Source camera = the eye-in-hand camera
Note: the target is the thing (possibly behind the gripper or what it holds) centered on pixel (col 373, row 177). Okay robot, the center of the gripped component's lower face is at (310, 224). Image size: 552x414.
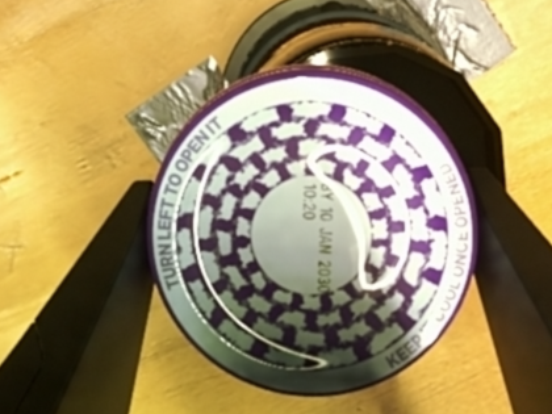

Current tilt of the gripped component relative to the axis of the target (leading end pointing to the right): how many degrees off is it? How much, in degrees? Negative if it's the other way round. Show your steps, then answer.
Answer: Leading end at (310, 224)
10 mm back along its center line: (311, 241)
If it were straight, that would be at (311, 242)
The difference has a component of 0.1 px to the left
At about 5.2 px/mm, that's 0.1 / 5.2 = 0.0 mm
Its tail end leans asin(0.0 / 10) = 0° that way
Final answer: 0
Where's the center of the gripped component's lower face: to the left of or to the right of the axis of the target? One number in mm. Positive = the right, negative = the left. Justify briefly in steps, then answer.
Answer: Leading end at (310, 224), target at (373, 177)
Gap along the axis ≈ 8.4 mm
Pushed straight on, it lands at (309, 212)
Its miss has a component of 70.4 px to the left
Scale that way ≈ 4.46 px/mm
Offset = 70.4 / 4.46 = 15.8 mm
Final answer: -15.8
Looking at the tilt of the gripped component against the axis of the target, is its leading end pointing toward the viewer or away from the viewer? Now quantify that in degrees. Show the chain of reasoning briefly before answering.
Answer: Leading end at (310, 224)
10 mm back along its center line: (311, 241)
If it were straight, that would be at (311, 242)
The difference has a component of 1.2 px toward the viewer
At about 5.12 px/mm, that's 1.2 / 5.12 = 0.2 mm
Its tail end leans asin(0.2 / 10) = 1° that way, so its leading end points away from the viewer
Final answer: Away, 1°
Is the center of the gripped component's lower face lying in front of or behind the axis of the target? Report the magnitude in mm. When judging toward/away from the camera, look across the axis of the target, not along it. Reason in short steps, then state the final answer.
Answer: Leading end at (310, 224), target at (373, 177)
Gap along the axis ≈ 8.4 mm
Pushed straight on, it lands at (309, 212)
Its miss has a component of 16.7 px away from the viewer
Scale that way ≈ 4.4 px/mm
Offset = 16.7 / 4.4 = 3.8 mm
Final answer: Behind, 3.8 mm
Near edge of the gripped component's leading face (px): (266, 70)
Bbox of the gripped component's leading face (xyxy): [150, 64, 472, 382]
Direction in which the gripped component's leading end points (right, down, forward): [0.03, -0.03, 1.00]
